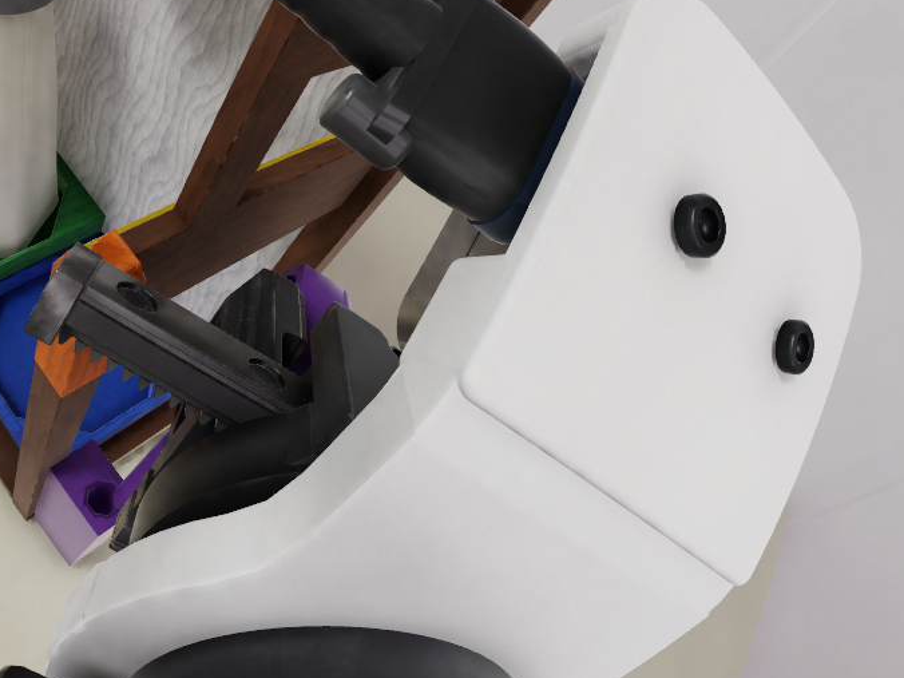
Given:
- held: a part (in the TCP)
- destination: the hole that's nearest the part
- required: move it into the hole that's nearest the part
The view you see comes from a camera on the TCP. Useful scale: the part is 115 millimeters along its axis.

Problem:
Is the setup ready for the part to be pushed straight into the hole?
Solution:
Not yet. Swing the part's top 12° left and 14° down in the image, pivoting on its lower end. Move the part 6.3 mm left and 1.3 mm up in the image. Then guide it straight in.
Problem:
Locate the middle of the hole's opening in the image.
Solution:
(103, 498)
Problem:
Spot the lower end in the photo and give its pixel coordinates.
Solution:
(122, 502)
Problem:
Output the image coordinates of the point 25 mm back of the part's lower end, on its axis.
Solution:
(152, 469)
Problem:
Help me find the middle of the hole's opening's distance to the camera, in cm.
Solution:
23.9 cm
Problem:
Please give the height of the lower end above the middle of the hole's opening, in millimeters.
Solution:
2.8
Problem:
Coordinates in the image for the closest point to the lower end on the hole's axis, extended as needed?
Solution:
(105, 496)
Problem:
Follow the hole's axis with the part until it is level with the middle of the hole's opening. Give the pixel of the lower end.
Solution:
(121, 503)
